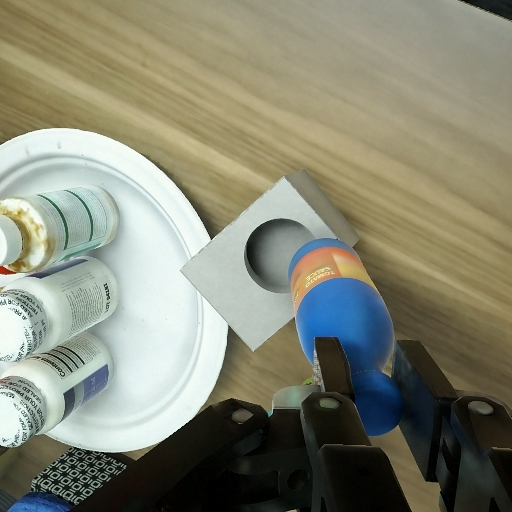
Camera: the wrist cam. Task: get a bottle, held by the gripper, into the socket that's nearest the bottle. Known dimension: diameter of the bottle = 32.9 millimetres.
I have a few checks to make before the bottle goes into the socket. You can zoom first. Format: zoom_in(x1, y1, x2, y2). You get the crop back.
zoom_in(200, 180, 490, 470)
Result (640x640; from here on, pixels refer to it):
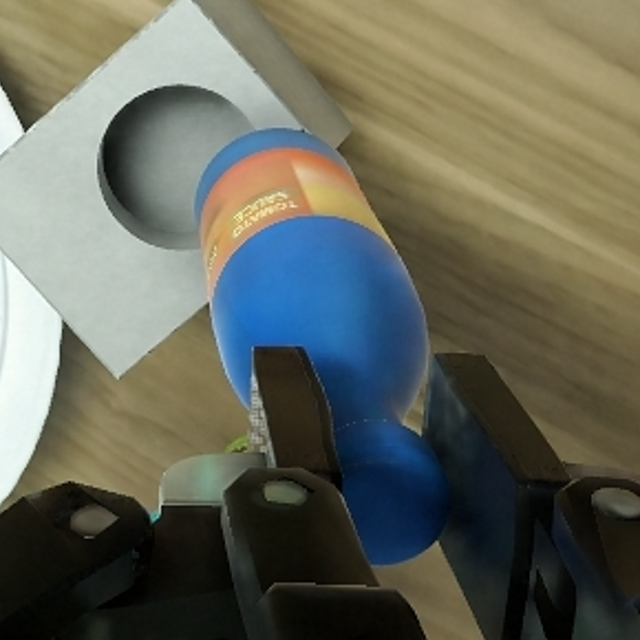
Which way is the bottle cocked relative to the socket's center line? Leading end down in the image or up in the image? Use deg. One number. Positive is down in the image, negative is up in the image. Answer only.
-10
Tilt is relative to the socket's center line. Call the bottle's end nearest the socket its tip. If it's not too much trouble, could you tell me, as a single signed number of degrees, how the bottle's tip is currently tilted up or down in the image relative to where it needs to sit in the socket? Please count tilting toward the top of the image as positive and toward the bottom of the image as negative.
+10°
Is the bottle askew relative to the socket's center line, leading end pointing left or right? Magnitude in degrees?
left, 2°
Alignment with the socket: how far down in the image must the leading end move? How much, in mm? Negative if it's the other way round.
-6.5
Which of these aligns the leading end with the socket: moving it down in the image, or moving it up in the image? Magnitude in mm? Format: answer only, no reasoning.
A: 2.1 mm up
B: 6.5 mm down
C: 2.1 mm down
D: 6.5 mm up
D
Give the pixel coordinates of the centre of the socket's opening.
(180, 168)
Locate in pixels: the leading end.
(276, 204)
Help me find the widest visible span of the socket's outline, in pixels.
168 px
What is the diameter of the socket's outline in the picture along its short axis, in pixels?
164 px
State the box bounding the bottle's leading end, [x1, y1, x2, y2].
[194, 125, 358, 280]
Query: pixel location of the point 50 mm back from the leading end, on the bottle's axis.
(312, 308)
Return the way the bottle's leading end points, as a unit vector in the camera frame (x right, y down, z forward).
[-0.01, -0.31, 0.95]
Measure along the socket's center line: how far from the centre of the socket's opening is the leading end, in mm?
Unclear when looking along the axis: roughly 0 to 16 mm. A side view would help.
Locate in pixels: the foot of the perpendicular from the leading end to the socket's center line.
(180, 171)
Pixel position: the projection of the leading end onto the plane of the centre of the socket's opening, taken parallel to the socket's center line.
(274, 200)
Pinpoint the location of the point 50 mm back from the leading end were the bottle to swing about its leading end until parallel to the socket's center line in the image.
(301, 258)
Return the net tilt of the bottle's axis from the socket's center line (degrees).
10°
